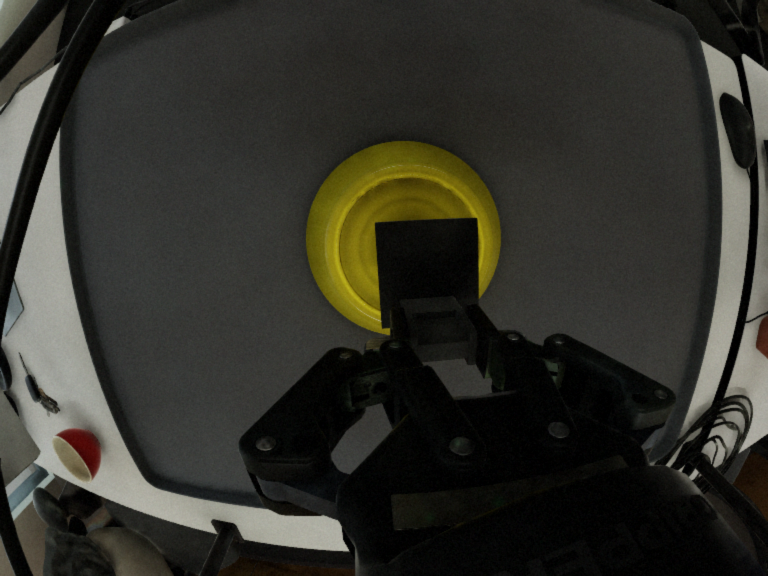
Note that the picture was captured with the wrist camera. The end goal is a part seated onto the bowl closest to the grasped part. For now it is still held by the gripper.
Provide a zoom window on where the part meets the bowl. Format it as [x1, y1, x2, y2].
[280, 110, 580, 410]
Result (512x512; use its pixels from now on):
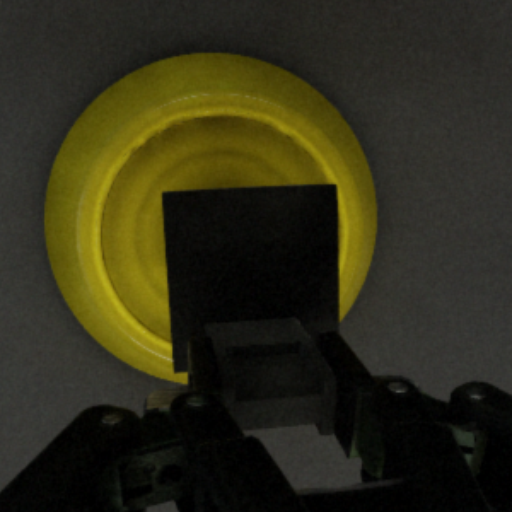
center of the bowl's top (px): (221, 237)
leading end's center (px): (252, 276)
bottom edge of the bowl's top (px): (219, 375)
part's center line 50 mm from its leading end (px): (283, 327)
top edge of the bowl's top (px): (222, 90)
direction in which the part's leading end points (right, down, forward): [-0.03, -0.31, 0.95]

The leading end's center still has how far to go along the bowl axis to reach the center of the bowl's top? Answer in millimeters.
Unclear when looking along the axis: probably 40 to 65 mm. A side view would settle it.
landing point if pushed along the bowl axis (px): (240, 255)

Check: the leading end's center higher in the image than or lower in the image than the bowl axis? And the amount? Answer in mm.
lower, 8 mm

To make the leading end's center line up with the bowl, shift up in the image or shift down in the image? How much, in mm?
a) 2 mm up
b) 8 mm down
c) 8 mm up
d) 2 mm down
c

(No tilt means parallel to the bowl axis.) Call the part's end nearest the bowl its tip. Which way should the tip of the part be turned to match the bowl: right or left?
Right

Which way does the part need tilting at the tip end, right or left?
Right

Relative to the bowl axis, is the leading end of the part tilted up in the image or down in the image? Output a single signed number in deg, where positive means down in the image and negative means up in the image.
-4

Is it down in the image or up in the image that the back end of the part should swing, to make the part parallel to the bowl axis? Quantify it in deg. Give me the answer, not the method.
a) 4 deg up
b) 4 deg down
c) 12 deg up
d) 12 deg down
a

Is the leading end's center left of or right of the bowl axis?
right

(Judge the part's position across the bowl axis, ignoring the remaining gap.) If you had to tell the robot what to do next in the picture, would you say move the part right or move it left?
I'd say move it left.
